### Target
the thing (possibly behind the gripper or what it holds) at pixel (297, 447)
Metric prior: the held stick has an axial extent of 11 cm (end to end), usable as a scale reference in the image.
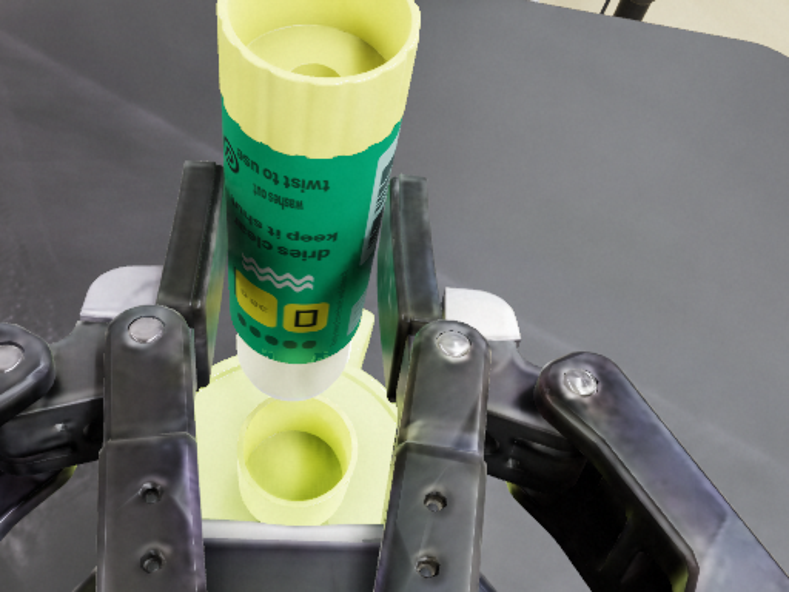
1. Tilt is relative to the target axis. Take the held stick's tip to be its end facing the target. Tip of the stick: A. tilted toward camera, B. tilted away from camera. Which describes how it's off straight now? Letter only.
A
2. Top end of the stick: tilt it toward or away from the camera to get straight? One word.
toward
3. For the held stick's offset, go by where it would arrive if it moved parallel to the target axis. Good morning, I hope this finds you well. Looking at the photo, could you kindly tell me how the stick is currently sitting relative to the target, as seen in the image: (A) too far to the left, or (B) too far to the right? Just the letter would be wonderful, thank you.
A
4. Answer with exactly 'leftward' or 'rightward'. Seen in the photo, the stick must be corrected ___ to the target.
rightward
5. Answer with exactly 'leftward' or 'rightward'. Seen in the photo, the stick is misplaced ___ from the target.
leftward
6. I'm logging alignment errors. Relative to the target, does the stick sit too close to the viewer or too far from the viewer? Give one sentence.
It sits too far from the viewer.
